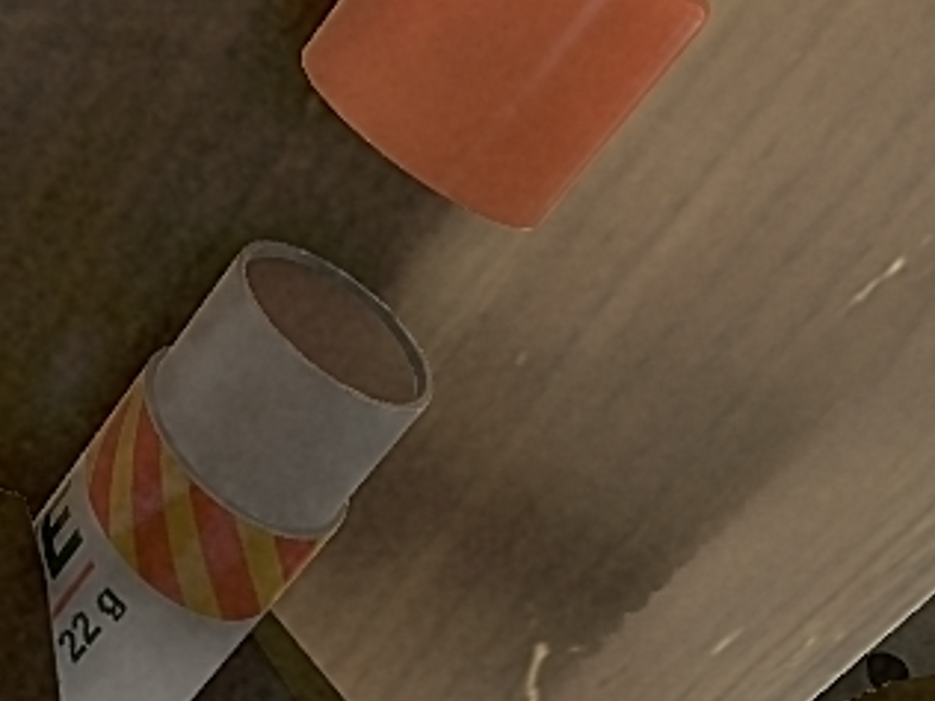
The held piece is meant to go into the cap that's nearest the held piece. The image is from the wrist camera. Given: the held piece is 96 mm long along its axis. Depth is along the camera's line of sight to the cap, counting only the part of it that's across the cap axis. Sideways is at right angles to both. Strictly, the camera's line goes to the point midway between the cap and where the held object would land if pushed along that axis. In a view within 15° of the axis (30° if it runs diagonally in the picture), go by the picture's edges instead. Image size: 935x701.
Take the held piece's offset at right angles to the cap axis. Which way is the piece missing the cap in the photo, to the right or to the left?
It's missing it to the right.

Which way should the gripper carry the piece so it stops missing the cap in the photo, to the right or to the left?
It should carry it to the left.

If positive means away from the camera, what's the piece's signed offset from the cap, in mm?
+5 mm

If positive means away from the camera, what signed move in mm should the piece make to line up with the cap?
-5 mm

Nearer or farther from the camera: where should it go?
nearer
